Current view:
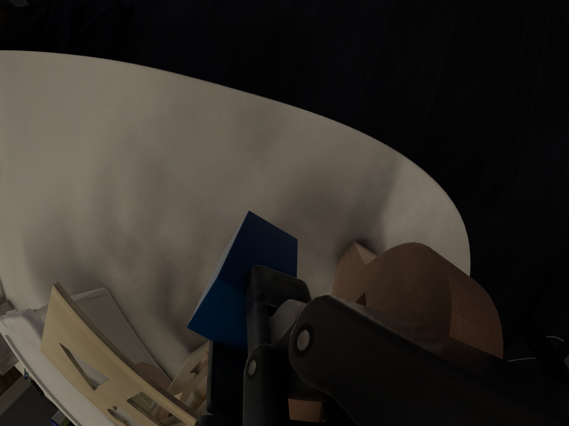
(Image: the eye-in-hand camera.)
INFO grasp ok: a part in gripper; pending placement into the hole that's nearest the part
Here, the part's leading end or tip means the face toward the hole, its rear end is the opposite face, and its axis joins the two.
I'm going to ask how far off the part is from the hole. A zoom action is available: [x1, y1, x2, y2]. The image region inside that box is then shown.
[220, 160, 470, 410]
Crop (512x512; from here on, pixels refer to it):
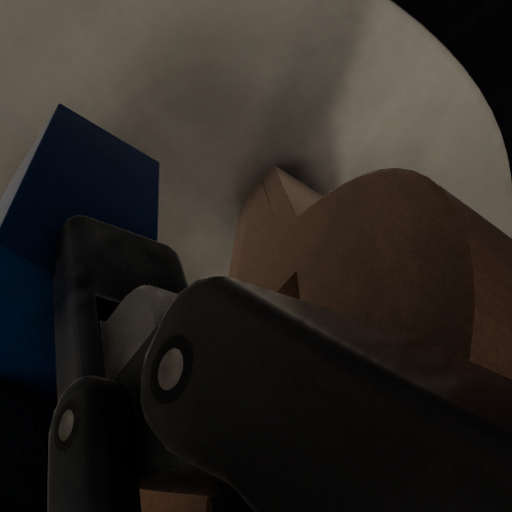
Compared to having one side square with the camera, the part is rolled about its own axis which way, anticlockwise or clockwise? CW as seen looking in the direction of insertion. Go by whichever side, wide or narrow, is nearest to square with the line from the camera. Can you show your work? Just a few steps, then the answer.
Across its leading end, its midline runs from (87, 313) to (159, 227)
Square to the camera, that would run from (89, 331) to (152, 214)
So it's rolled about 35° clockwise
Answer: clockwise
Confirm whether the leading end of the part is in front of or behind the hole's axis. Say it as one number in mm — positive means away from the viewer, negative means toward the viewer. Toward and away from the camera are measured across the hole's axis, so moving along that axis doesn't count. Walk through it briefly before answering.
Leading end at (121, 273), hole at (257, 396)
Gap along the axis ≈ 40.1 mm
Pushed straight in, it lands at (270, 355)
Its miss has a component of 8.3 px away from the viewer
Scale that way ≈ 1.86 px/mm
Offset = 8.3 / 1.86 = 4.5 mm
Answer: 4.5
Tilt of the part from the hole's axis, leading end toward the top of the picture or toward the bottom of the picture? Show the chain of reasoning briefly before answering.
Leading end at (121, 273)
20 mm back along its center line: (40, 229)
If it were straight, that would be at (41, 224)
The difference has a component of 5.0 px toward the bottom of the picture
At about 4.67 px/mm, that's 5.0 / 4.67 = 1.1 mm
Its rear end leans asin(1.1 / 20) = 3° that way, so its leading end points toward the top of the picture
Answer: up
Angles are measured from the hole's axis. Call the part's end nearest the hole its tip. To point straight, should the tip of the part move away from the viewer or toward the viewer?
toward
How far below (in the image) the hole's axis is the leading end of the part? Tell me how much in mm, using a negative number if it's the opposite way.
-9.6
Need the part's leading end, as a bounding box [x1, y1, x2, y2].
[70, 162, 160, 412]
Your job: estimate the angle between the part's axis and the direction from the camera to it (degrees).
74°
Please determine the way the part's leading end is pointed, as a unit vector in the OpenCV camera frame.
[0.84, 0.51, 0.15]
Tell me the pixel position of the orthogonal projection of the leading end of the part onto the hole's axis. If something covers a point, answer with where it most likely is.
(100, 313)
